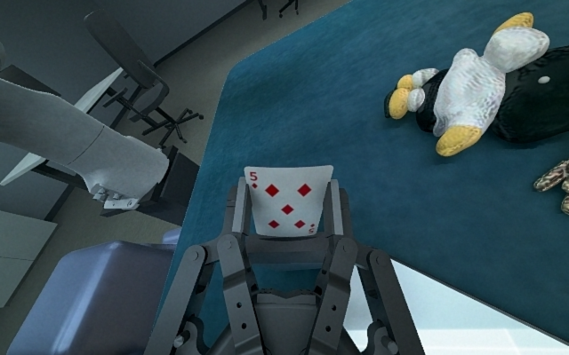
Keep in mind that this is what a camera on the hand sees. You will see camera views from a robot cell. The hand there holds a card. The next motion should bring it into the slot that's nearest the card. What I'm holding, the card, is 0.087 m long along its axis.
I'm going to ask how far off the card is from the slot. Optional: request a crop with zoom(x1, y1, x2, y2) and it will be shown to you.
zoom(240, 140, 350, 250)
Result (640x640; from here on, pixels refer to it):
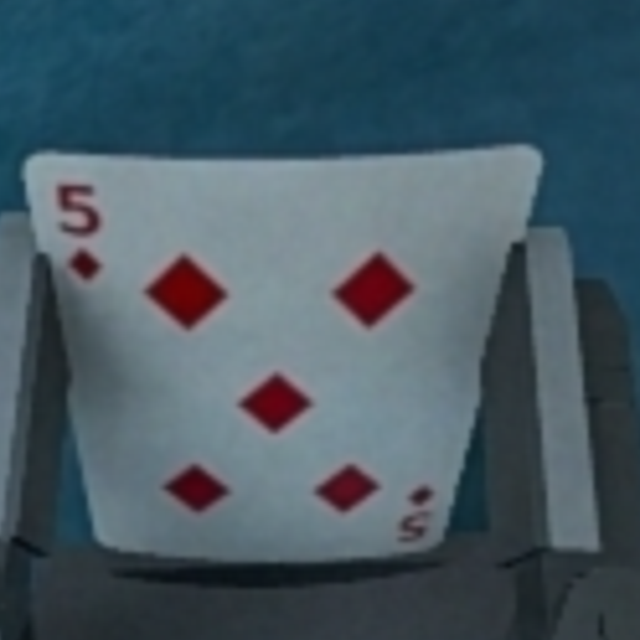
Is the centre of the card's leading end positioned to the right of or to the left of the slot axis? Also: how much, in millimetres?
1 mm left
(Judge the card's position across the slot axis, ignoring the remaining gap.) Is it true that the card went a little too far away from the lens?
Yes
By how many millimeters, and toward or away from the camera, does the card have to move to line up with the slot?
2 mm toward the camera.
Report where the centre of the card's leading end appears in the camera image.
[269, 554]
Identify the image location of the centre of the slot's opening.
[279, 576]
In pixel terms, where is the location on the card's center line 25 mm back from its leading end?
[272, 470]
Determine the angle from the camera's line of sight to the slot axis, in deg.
26
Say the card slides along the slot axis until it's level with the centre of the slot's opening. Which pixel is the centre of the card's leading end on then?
[270, 563]
